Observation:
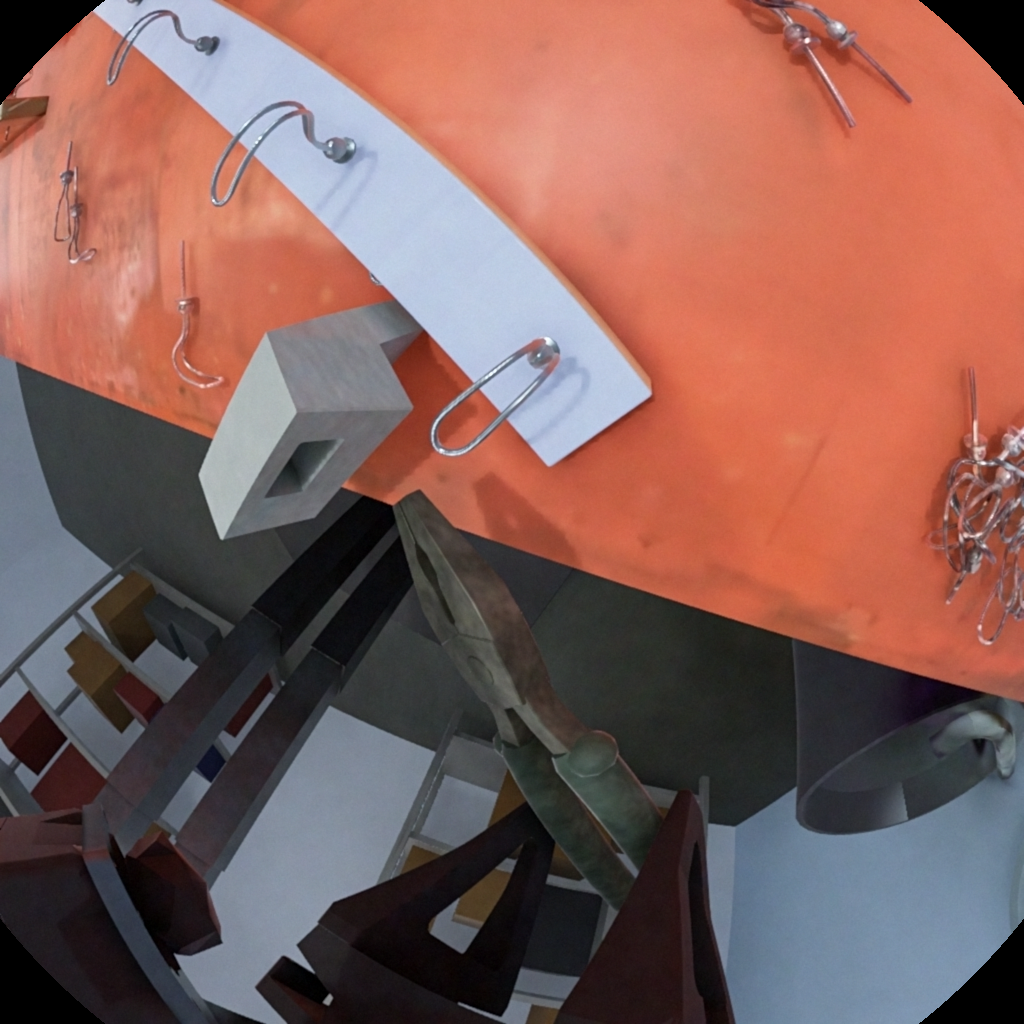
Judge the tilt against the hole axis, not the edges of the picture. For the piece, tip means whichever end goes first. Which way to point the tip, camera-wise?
Away from the camera.
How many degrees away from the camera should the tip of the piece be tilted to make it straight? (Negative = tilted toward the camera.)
10°
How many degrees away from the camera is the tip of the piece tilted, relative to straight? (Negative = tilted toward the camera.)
-10°
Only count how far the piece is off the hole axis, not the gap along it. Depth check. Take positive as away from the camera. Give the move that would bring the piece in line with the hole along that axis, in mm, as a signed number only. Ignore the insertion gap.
-6.5
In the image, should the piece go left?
Yes
